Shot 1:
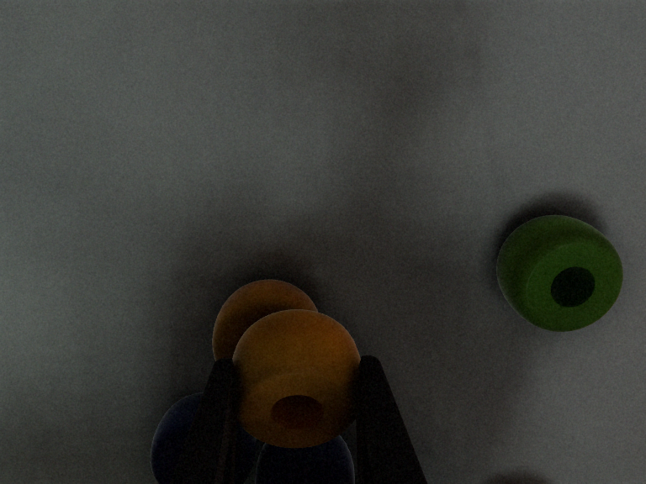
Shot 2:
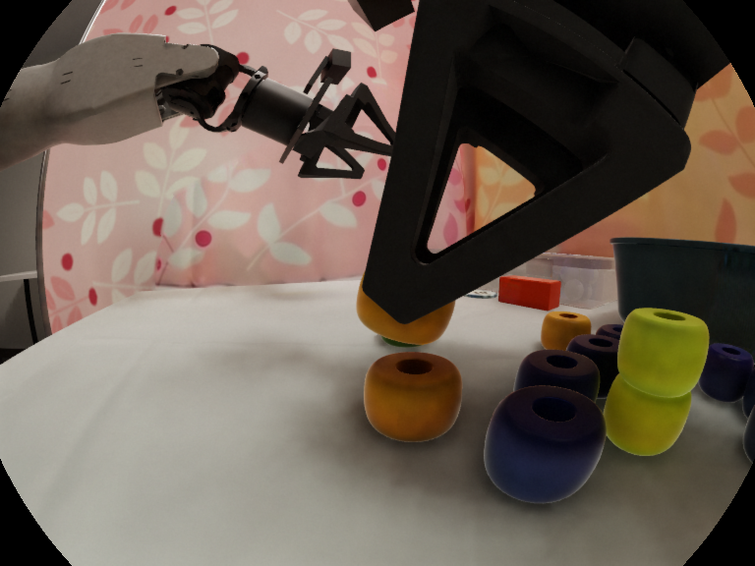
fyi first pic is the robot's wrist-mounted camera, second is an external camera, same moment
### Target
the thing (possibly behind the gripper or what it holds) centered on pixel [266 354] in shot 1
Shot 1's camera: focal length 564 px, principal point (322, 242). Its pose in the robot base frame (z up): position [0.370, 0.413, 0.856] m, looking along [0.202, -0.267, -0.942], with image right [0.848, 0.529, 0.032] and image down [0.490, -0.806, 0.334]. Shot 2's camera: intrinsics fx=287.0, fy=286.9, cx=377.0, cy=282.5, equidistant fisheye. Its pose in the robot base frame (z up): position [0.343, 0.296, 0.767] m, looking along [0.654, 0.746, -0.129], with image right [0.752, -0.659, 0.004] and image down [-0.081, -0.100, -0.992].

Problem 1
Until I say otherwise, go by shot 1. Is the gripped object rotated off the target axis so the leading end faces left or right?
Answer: left

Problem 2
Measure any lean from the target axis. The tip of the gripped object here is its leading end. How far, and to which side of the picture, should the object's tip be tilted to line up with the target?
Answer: 2° to the right

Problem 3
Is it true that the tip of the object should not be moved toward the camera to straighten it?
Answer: Yes

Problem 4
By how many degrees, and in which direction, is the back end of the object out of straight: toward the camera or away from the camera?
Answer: 15°, away from the camera

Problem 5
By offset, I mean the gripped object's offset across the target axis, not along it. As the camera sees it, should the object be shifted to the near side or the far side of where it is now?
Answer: the far side

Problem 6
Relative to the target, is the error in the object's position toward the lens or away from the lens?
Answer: Toward the lens
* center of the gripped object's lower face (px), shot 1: (296, 347)
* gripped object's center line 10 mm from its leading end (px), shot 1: (296, 381)
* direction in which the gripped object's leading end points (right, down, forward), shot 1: [-0.05, -0.56, 0.82]
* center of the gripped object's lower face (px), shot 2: (397, 327)
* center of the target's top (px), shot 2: (414, 365)
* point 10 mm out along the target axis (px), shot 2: (415, 332)
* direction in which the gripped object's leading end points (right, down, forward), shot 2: [-0.25, 0.95, 0.18]
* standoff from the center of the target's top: 8.6 mm
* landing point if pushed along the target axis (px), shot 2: (397, 354)
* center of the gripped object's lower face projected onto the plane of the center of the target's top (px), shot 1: (296, 329)

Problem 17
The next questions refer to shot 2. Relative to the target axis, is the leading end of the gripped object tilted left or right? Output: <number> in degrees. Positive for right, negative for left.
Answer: -15
